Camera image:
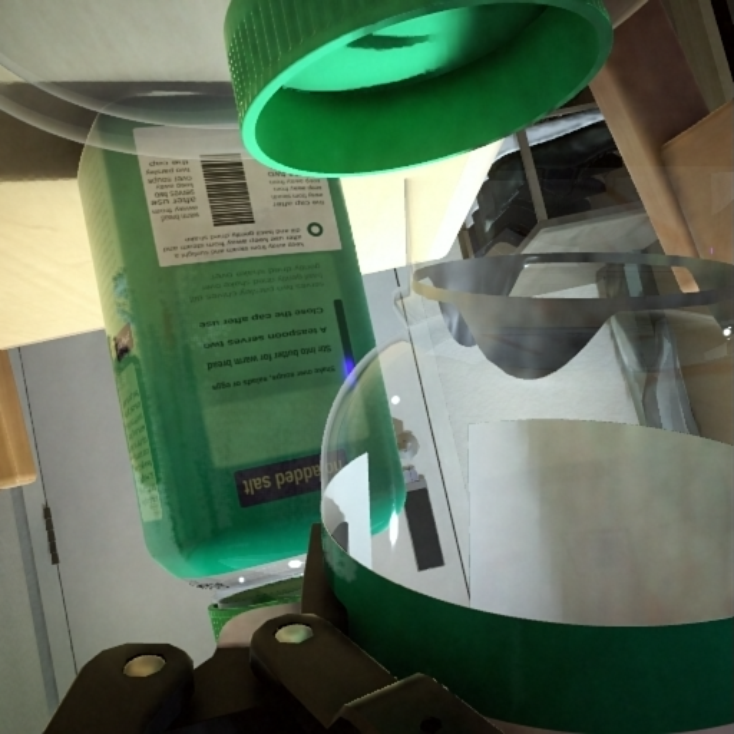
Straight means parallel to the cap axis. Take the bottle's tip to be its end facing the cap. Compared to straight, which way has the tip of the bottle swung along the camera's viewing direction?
Toward the camera
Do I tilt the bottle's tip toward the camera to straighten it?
No.
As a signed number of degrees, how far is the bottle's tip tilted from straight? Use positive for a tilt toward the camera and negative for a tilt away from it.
+18°
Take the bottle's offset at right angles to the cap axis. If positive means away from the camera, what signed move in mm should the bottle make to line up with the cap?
+4.9 mm
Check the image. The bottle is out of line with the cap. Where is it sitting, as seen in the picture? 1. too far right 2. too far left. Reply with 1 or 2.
1
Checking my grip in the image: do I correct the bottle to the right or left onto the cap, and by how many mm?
Left, 19.4 mm
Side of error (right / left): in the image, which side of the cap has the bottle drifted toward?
Right
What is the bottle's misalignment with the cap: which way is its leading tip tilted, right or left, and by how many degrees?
Right, 14 degrees
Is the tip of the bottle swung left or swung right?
It's swung right.
